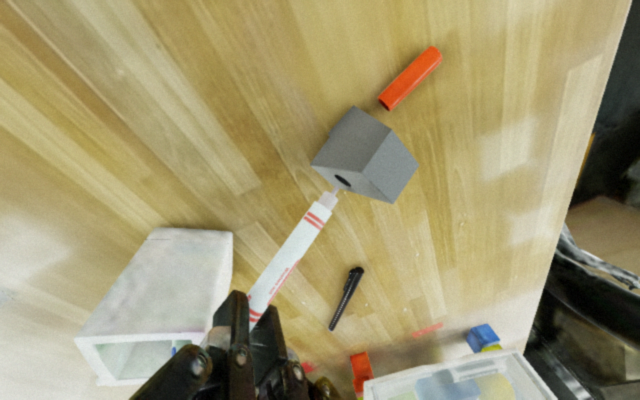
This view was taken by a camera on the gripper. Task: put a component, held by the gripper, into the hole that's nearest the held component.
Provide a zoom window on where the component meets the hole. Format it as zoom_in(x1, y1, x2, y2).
zoom_in(270, 160, 370, 260)
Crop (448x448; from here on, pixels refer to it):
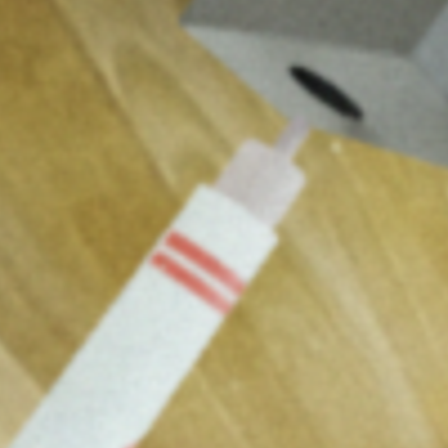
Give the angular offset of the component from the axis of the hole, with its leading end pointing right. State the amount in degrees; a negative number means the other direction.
0
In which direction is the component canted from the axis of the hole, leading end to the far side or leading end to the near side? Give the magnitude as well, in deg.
3° to the far side
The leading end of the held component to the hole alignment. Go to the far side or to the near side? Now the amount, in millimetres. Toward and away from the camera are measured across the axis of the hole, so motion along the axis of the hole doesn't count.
Can't tell exactly from this view: somewhere between 7.0 mm to the near side and 5.0 mm to the far side. I'd look again from closer, or from another side.
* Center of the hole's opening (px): [326, 93]
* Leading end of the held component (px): [305, 118]
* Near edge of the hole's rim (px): [332, 84]
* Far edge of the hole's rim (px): [320, 101]
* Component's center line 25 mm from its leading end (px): [209, 254]
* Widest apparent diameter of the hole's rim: 91 px
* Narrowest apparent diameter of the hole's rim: 21 px
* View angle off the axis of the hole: 77°
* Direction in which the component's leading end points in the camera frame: [0.58, -0.80, 0.15]
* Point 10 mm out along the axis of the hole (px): [287, 147]
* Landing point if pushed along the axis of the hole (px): [321, 95]
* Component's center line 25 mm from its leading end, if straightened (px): [209, 255]
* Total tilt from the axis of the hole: 3°
